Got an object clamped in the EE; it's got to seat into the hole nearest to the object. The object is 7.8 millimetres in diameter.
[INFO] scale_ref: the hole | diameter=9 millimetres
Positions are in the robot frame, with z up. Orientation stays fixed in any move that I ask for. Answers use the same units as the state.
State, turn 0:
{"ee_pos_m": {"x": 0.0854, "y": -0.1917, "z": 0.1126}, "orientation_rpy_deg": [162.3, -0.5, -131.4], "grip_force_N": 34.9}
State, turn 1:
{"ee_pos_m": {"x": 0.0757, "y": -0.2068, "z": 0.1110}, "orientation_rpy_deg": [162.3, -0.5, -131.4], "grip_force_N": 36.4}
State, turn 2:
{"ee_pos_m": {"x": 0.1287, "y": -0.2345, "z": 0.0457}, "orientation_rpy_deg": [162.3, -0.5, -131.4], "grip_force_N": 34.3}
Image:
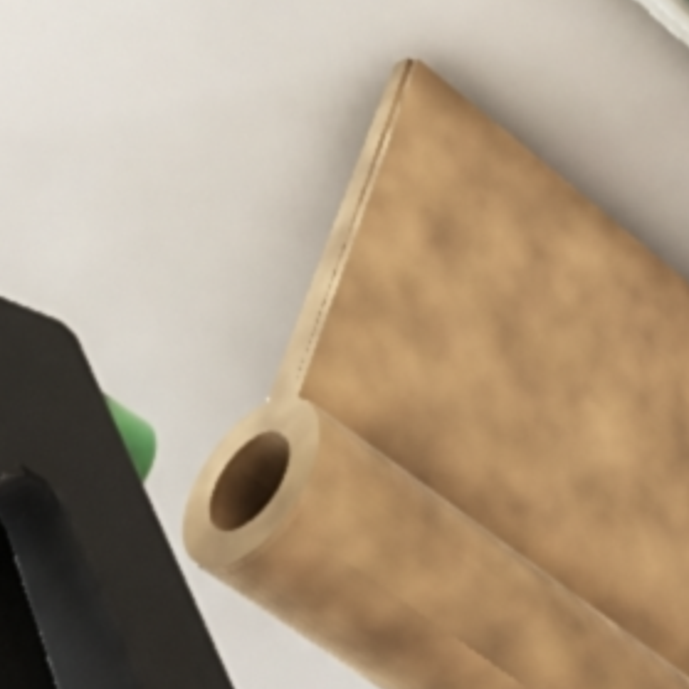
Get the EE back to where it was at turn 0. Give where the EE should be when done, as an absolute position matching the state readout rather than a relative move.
{"x": 0.0854, "y": -0.1917, "z": 0.1126}

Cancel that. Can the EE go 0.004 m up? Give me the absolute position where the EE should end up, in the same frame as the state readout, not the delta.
{"x": 0.1287, "y": -0.2345, "z": 0.0497}
